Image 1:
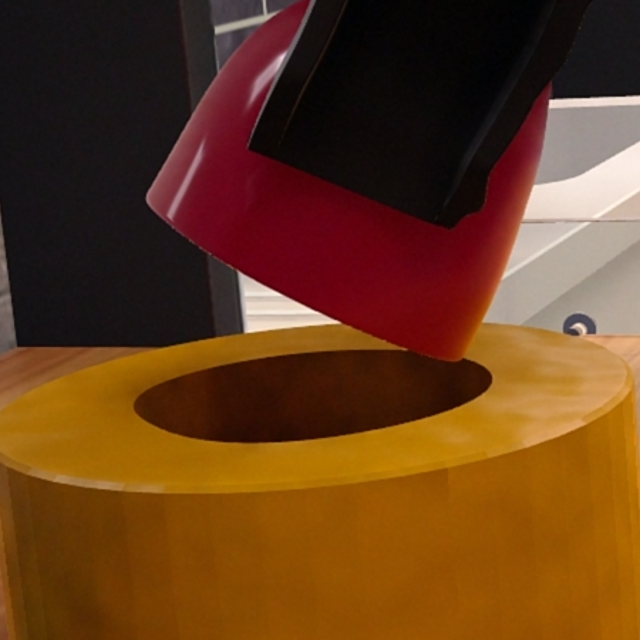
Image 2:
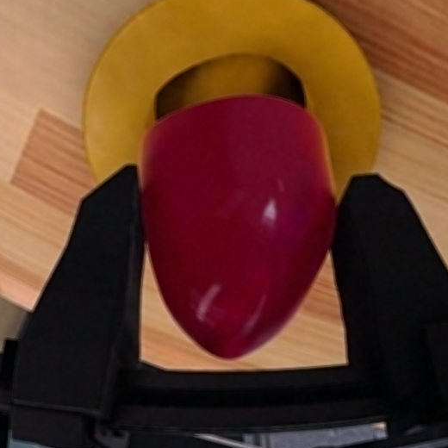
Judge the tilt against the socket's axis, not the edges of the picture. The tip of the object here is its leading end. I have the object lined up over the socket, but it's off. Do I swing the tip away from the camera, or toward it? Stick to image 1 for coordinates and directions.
Away from the camera.
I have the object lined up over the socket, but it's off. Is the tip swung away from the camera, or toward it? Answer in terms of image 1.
Toward the camera.
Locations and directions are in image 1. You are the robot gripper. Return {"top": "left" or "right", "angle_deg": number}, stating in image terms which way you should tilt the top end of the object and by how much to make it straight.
{"top": "left", "angle_deg": 31.9}
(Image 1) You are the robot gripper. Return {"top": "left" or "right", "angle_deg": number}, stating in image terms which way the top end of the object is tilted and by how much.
{"top": "right", "angle_deg": 31.9}
